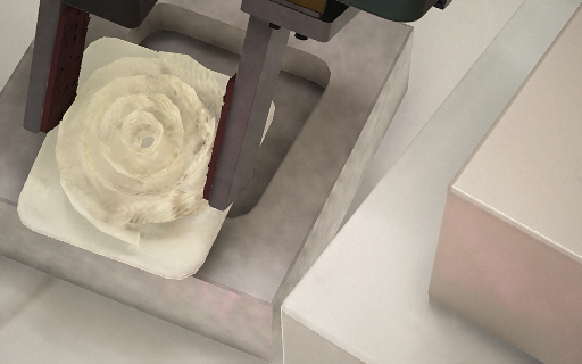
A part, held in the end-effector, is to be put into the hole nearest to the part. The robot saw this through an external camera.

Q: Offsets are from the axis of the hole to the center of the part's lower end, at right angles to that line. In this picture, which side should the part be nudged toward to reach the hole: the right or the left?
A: It should be nudged toward the right.
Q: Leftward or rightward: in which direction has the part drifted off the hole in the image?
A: Leftward
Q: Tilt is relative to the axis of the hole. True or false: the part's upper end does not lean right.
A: true
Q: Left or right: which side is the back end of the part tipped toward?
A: Left
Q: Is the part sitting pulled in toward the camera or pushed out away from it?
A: Pulled in toward the camera, 28 mm.
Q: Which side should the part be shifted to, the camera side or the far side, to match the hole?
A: The far side, 28 mm.
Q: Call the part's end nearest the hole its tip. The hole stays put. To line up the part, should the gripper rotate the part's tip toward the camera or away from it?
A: Rotate the tip 15.1° toward the camera.
